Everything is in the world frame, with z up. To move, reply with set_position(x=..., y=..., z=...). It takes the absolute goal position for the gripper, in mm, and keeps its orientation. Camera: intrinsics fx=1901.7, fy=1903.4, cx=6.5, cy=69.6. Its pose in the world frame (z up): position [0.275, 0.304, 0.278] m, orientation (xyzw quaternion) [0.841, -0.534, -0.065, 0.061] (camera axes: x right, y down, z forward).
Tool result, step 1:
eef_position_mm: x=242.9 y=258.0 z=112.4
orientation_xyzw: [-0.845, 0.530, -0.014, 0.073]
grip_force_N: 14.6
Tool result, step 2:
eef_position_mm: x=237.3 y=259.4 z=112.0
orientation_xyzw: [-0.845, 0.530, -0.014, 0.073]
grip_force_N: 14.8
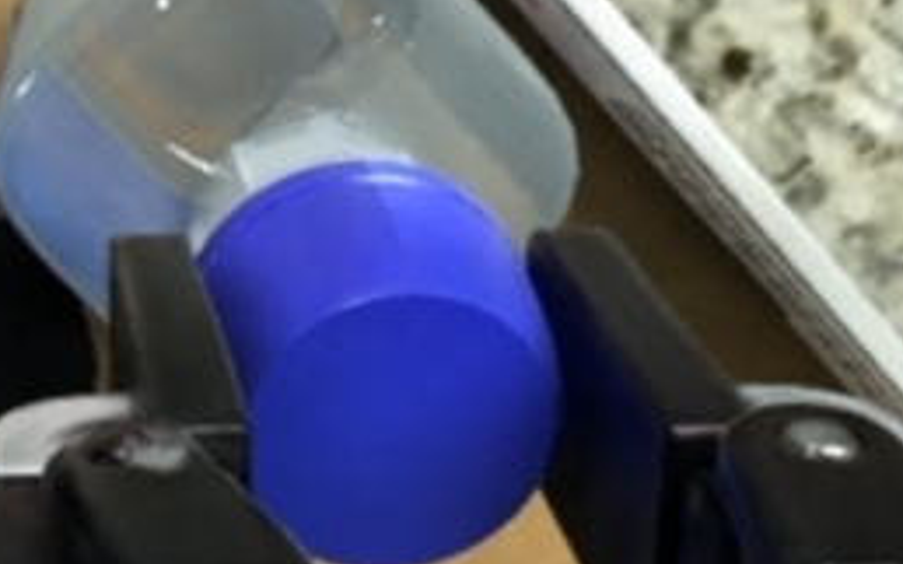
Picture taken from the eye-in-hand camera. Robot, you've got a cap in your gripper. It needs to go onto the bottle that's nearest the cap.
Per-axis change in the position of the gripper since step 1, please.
x=-5.6 y=1.4 z=-0.4

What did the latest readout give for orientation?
[-0.845, 0.530, -0.014, 0.073]
